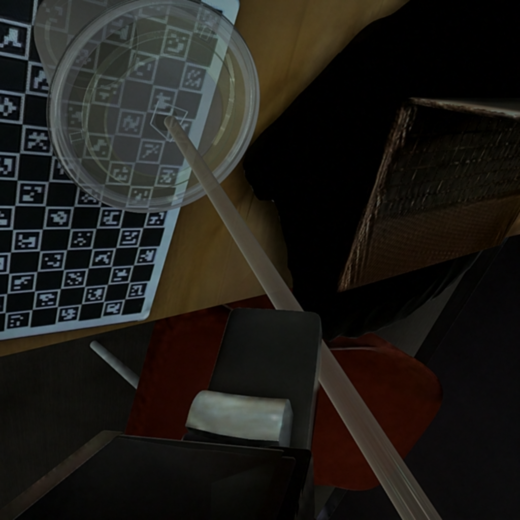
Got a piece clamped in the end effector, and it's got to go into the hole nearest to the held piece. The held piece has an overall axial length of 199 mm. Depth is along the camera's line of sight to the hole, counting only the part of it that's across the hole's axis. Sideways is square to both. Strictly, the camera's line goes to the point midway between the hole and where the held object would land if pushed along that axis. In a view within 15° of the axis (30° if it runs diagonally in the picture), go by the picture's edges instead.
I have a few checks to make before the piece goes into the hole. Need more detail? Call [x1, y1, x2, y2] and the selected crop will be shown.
[130, 70, 230, 170]
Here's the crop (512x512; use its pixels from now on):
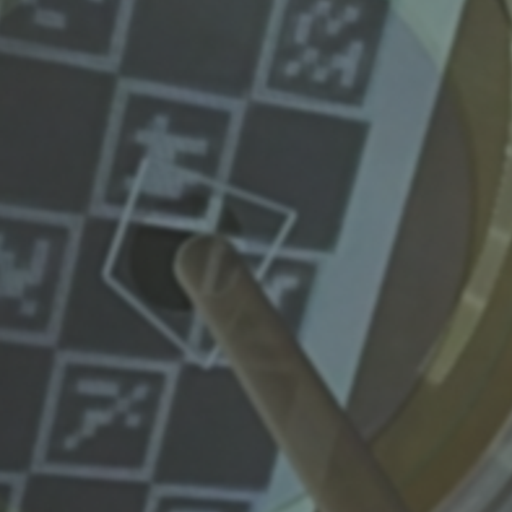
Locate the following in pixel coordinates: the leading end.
(207, 264)
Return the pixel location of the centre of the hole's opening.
(204, 263)
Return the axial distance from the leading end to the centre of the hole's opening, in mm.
0.7 mm
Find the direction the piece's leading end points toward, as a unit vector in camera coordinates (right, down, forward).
[-0.37, -0.58, 0.72]
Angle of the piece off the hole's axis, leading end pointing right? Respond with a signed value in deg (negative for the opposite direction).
5
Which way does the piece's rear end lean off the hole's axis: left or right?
Left
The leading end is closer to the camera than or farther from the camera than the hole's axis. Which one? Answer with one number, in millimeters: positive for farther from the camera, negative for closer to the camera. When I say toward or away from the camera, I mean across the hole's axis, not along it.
-0.1
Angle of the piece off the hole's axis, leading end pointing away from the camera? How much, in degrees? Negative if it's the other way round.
8
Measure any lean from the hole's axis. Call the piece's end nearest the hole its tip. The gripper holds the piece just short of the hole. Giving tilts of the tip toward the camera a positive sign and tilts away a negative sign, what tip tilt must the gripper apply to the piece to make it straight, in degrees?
+8°
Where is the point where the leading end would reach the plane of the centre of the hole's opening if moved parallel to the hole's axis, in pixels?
(204, 261)
